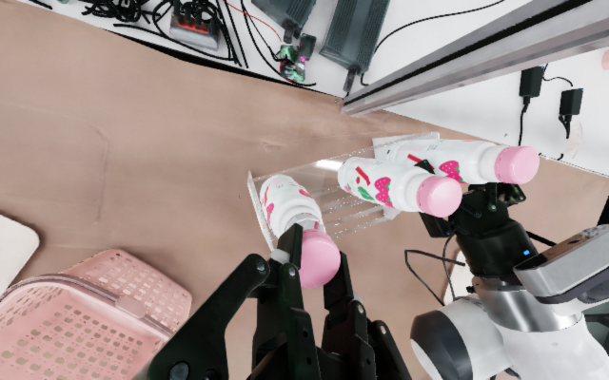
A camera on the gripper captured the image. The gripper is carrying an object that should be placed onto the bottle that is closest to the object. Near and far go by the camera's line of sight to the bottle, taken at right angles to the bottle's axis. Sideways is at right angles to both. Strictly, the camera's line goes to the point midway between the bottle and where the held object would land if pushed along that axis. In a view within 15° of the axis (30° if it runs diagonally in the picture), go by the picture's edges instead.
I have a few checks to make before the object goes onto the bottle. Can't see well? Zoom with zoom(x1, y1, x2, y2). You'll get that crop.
zoom(240, 190, 340, 290)
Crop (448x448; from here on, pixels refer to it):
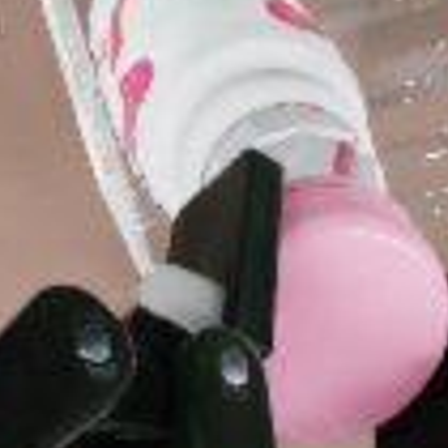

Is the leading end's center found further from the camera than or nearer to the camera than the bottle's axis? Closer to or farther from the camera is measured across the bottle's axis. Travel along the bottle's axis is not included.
further

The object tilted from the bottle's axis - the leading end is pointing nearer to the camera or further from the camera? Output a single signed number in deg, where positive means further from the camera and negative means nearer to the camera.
-2

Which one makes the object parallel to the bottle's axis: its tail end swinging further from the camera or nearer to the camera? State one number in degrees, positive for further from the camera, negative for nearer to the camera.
-2

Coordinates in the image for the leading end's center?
[311, 284]

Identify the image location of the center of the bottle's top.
[302, 211]

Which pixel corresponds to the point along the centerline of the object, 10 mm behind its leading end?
[326, 315]

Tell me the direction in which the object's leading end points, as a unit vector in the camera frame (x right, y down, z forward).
[-0.23, -0.22, 0.95]

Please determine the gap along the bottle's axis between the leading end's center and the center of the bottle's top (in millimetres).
17.8 mm

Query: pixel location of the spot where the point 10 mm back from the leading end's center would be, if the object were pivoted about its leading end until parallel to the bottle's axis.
[326, 312]

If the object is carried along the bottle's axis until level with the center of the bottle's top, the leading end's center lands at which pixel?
[287, 240]
